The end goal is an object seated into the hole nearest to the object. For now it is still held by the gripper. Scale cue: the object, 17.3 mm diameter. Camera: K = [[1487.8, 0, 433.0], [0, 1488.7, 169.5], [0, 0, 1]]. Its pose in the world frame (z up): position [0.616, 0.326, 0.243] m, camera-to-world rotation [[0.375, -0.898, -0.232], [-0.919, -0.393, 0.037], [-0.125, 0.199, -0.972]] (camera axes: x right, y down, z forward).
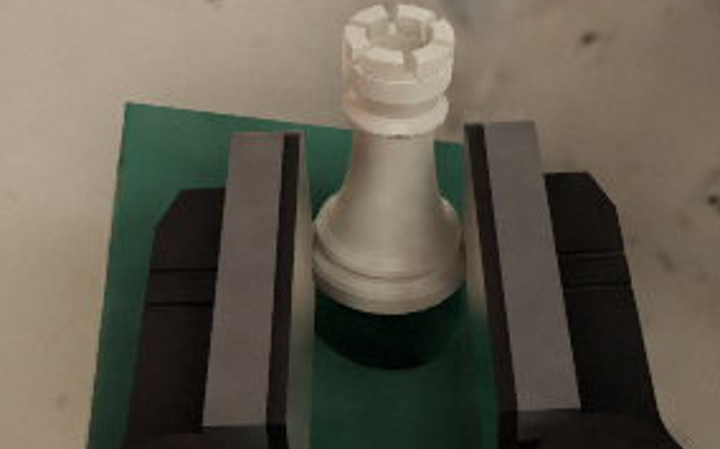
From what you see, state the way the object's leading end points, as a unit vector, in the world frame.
[-0.88, -0.23, -0.42]
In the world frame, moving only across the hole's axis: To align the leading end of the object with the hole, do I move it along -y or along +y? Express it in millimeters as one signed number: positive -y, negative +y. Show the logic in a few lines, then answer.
Move right ≈ 0.9 mm, along [0.04, -1.00, -0.05]
Move farther from the camera ≈ 2.6 mm, along [0.56, 0.06, -0.82]
y: 0.9 × -1.0 + 2.6 × 0.06 = -0.7 mm
Answer: +0.7
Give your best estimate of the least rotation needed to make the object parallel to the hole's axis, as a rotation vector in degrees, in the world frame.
[8, -9, -11]
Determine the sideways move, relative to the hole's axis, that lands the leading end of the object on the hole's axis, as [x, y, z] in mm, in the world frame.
[1.5, -0.7, -2.2]
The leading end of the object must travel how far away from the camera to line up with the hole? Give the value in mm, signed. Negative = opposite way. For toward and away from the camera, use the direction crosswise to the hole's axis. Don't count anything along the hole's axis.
+2.6
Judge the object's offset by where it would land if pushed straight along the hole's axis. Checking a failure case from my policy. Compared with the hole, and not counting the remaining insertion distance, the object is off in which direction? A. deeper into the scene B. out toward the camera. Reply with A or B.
B
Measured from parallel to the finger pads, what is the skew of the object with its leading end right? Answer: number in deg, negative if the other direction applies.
-4
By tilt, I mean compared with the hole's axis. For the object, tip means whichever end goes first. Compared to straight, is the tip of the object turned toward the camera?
Yes
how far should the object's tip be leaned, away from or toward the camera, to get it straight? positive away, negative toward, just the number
+10°
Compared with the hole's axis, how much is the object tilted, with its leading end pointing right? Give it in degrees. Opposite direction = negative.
+13
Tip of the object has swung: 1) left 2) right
2
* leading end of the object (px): (386, 263)
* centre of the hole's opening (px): (382, 298)
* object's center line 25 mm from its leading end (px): (397, 65)
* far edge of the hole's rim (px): (404, 237)
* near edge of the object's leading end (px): (363, 316)
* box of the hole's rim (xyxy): [299, 231, 462, 370]
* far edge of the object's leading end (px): (408, 214)
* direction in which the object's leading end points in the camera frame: [-0.06, 0.79, 0.60]
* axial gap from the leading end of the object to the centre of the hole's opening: 9.6 mm
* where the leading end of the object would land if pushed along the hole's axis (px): (368, 313)
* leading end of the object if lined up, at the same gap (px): (401, 248)
